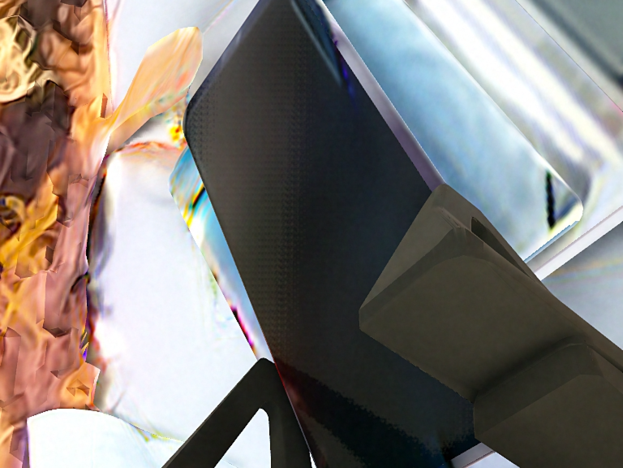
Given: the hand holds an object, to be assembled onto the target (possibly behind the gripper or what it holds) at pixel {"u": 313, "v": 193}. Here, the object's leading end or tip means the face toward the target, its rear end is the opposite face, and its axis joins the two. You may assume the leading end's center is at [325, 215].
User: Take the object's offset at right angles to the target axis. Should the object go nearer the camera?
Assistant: No

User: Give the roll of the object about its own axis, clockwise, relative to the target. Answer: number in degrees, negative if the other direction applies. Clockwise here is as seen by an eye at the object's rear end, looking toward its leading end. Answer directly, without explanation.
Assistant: 1

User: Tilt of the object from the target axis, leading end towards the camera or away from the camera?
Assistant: Towards

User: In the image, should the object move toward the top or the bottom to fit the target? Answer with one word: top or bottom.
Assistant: top

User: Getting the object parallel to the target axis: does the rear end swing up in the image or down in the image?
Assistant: Down

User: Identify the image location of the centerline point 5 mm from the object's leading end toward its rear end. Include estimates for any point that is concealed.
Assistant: [315, 213]

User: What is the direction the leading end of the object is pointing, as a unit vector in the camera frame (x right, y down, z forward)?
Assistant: [0.69, 0.10, 0.71]

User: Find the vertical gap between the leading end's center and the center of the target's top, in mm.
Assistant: 23.9 mm

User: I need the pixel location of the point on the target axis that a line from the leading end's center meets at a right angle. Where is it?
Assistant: [270, 191]

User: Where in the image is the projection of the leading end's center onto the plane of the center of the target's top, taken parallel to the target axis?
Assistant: [367, 214]

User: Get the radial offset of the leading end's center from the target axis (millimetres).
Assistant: 27.4 mm
